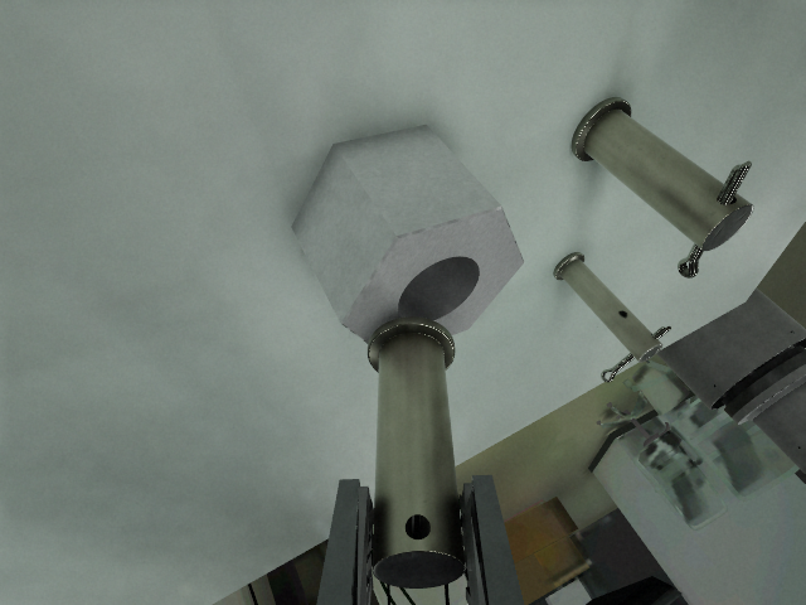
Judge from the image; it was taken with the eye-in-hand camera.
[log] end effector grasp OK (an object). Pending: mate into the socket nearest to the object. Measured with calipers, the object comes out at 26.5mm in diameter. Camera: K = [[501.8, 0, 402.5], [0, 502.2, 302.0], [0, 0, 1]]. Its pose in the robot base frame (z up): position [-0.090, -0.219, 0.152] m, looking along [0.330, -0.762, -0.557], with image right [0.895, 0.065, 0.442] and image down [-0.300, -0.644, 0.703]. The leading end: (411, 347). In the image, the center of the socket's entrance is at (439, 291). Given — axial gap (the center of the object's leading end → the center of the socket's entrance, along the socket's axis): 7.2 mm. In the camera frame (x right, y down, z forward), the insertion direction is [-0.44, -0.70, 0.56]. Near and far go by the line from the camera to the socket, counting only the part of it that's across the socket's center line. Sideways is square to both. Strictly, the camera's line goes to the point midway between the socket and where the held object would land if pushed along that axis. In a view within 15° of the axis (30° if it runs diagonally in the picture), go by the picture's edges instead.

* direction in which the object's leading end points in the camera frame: [-0.01, -0.66, 0.76]
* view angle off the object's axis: 46 deg
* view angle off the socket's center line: 57 deg
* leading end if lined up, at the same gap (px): (451, 308)
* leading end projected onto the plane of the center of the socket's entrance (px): (400, 330)
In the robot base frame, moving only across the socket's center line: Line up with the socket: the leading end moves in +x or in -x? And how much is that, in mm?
12.3 mm +x
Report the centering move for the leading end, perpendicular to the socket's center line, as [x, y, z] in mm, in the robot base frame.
[12.3, 12.8, 0.0]
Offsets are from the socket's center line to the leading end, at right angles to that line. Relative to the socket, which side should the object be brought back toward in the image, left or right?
Right
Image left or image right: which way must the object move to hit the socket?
Image right
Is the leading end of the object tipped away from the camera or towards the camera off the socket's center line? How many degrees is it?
20 deg away
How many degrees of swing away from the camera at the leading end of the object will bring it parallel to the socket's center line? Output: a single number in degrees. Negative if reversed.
-20
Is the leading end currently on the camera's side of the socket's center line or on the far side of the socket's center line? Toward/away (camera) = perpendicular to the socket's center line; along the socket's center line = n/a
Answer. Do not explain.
far side
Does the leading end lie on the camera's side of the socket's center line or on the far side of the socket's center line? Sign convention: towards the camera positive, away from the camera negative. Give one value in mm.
-6.5
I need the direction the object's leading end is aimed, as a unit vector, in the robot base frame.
[0.43, -0.15, -0.89]
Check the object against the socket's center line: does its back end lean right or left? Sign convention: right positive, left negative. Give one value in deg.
-19
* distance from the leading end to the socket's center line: 17.7 mm
